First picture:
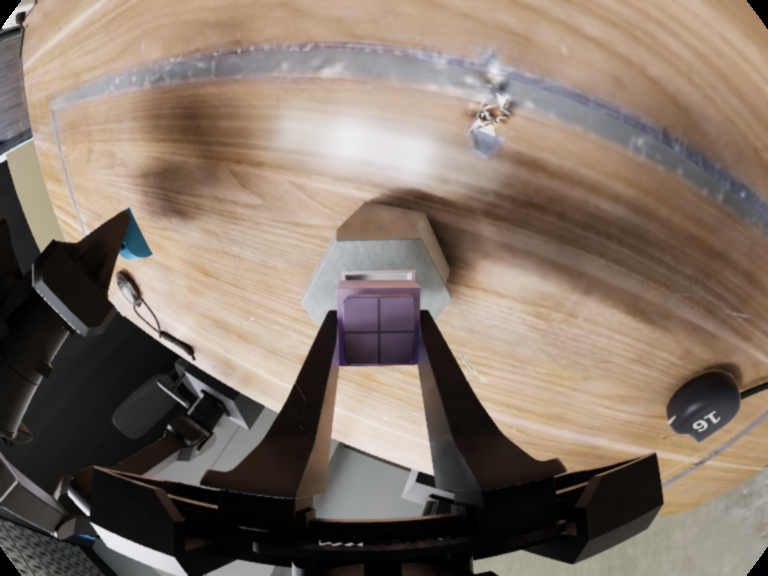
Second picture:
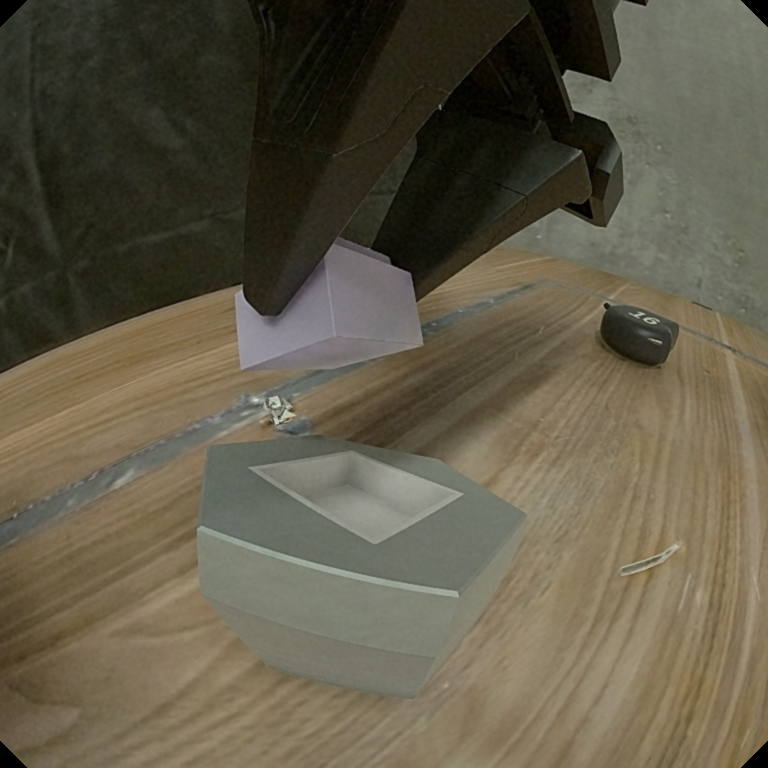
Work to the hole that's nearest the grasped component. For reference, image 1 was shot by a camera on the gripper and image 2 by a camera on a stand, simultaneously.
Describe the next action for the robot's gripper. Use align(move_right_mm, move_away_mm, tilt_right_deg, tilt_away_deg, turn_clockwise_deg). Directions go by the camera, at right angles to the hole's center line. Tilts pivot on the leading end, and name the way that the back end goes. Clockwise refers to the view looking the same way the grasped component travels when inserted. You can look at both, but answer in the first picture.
align(1.6, 12.1, 0, 21, 0)

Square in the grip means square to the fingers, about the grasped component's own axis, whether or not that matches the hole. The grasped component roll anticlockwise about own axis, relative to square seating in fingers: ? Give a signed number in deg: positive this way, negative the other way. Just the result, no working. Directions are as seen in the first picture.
0.4
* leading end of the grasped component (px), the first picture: (377, 315)
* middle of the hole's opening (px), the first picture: (378, 301)
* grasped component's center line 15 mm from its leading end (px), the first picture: (378, 325)
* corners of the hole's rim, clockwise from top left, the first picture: (345, 274), (411, 272), (407, 325), (347, 328)
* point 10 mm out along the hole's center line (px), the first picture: (380, 312)
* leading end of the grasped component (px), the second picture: (333, 357)
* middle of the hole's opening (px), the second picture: (360, 484)
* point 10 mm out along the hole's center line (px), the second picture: (367, 444)
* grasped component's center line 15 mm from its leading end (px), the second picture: (325, 297)
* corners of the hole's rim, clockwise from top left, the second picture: (258, 469), (352, 452), (455, 493), (373, 536)
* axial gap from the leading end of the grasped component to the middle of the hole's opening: 28.0 mm
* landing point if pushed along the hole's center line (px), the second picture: (315, 469)
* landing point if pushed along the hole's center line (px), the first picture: (371, 283)

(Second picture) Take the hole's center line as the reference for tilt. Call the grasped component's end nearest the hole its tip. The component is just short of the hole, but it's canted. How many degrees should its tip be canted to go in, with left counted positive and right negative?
+18.3°

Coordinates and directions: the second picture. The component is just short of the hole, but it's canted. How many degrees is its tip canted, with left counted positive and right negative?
-18.3°
